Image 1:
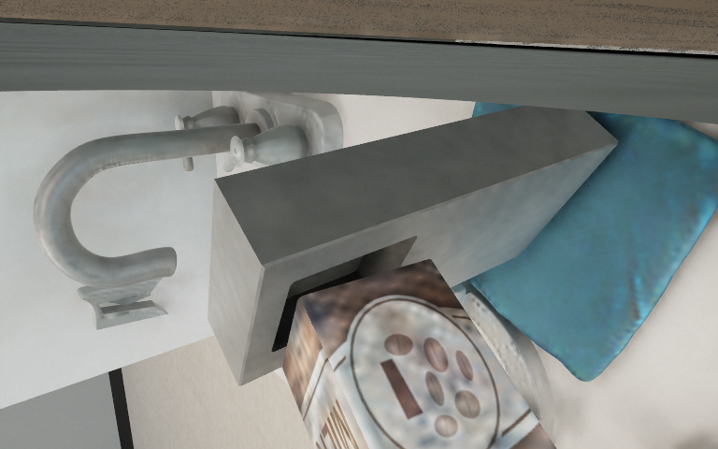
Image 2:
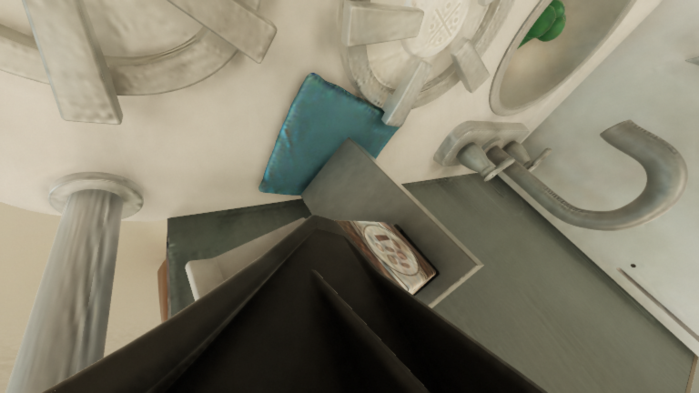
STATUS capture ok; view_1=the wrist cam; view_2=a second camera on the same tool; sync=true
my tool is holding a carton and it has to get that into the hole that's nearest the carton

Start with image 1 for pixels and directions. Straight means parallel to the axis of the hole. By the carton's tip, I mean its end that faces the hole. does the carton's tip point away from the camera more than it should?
yes

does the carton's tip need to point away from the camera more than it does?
no

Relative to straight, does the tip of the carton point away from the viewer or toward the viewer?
away

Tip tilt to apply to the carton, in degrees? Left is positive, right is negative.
+4°

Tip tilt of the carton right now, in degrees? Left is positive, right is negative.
-4°

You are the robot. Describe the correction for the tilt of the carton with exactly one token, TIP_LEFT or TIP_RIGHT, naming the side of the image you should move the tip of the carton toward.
TIP_LEFT
